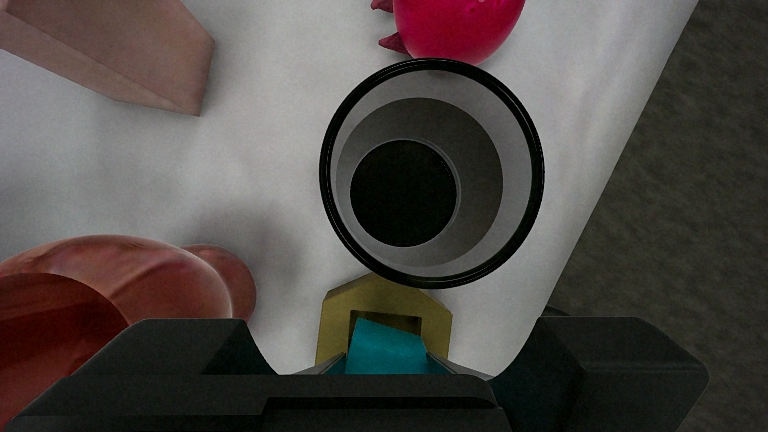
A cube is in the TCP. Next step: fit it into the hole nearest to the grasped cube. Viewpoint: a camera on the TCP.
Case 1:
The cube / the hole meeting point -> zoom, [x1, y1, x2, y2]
[320, 280, 470, 430]
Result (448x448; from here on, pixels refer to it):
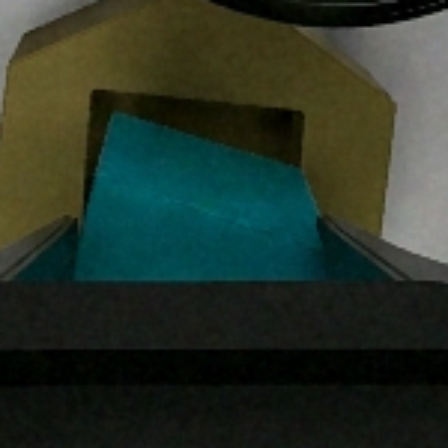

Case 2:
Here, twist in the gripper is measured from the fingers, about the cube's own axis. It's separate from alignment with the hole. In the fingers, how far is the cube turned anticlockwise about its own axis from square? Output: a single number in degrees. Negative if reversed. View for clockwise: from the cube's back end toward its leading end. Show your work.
Across its leading end, its midline runs from (85, 197) to (285, 259)
Square in the fingers, that would run from (79, 230) to (289, 226)
So it's rolled about 18° clockwise
Final answer: -18

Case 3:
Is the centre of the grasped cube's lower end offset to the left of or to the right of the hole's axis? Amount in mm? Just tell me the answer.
left, 2.1 mm

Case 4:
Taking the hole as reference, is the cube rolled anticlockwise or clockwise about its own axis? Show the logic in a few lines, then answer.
Across its leading end, its midline runs from (85, 197) to (285, 259)
Matched to the hole, that would run from (80, 217) to (289, 239)
So it's rolled about 11° clockwise
Final answer: clockwise

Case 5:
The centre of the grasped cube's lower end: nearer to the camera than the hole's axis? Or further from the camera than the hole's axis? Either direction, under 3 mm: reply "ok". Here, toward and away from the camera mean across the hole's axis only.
further

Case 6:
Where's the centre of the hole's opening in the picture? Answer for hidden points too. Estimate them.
(191, 198)

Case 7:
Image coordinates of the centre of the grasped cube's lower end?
(185, 228)

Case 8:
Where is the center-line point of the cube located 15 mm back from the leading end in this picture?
(187, 263)

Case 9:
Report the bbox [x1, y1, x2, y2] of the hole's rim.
[67, 88, 313, 307]

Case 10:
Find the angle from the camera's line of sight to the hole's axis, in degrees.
26°

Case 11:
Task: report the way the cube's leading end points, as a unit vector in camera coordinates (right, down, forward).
[-0.04, 0.08, 1.00]

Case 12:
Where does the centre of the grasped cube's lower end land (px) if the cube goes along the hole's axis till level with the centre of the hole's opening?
(184, 220)
